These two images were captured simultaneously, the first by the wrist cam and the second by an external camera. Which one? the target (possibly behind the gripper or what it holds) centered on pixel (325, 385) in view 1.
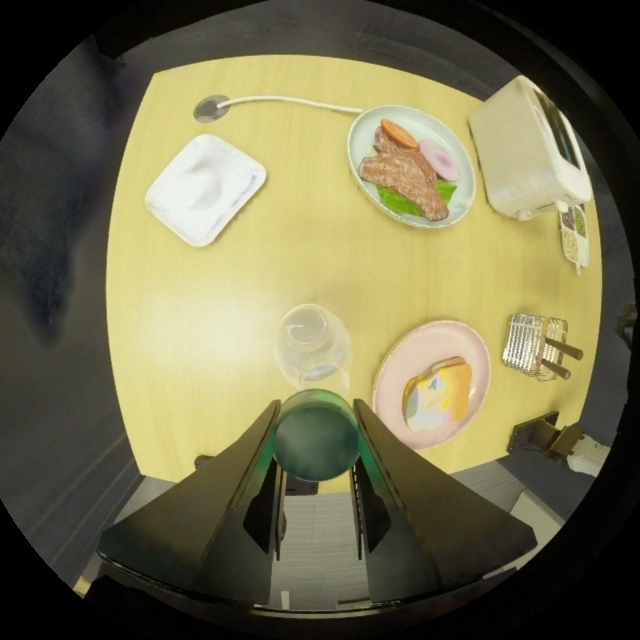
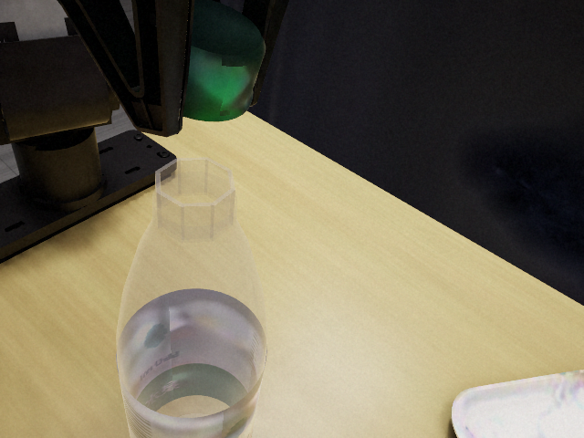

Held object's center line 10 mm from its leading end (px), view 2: (204, 53)
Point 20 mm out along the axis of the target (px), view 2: (196, 124)
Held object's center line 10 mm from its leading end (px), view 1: (316, 436)
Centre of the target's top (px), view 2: (195, 180)
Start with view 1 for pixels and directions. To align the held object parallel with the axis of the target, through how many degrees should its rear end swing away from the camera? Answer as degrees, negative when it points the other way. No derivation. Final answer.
12.1
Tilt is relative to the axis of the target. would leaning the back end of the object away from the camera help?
yes
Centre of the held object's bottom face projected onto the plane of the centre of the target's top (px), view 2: (196, 160)
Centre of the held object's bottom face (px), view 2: (196, 84)
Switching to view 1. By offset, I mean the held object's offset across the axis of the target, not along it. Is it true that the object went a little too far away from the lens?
Yes
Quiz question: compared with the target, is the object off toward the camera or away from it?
Away from it
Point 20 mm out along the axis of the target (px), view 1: (331, 403)
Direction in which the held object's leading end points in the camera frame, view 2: [-0.33, 0.64, 0.69]
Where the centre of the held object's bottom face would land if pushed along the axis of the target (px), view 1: (310, 399)
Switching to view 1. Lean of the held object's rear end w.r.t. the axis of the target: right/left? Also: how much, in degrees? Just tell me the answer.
1.5° left
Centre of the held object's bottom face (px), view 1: (315, 427)
